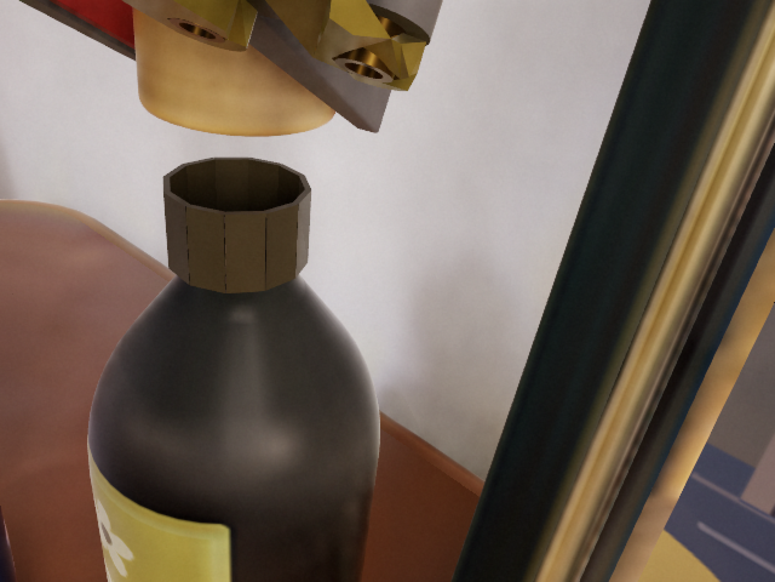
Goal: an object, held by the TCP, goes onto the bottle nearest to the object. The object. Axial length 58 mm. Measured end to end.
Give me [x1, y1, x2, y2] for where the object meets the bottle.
[110, 20, 390, 300]
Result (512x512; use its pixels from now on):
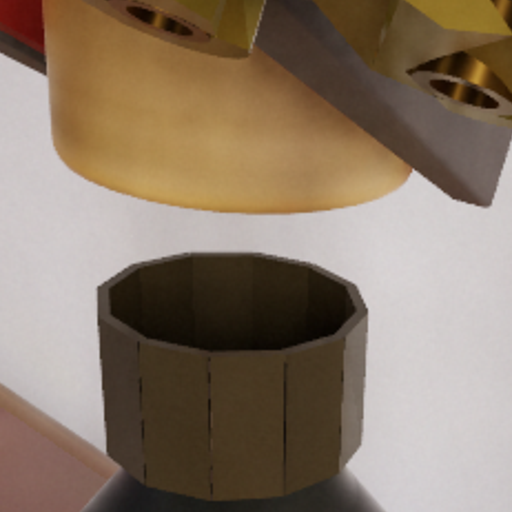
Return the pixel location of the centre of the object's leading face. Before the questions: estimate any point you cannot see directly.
[238, 159]
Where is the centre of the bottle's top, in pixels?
[233, 299]
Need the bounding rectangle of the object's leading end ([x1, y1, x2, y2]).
[54, 110, 412, 219]
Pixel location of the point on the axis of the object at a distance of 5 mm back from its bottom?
[238, 111]
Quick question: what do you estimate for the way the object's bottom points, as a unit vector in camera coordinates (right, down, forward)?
[-0.12, 0.85, 0.51]
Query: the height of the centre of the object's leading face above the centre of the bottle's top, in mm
19
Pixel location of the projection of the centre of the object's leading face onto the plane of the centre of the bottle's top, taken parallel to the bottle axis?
[239, 321]
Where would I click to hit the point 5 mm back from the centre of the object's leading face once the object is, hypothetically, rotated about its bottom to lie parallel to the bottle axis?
[238, 111]
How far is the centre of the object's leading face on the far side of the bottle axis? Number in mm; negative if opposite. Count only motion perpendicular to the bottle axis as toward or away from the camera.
-6
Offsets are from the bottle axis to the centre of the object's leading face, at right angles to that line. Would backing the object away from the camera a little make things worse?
No
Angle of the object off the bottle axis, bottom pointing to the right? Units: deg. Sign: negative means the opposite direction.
-1
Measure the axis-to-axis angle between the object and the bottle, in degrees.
1
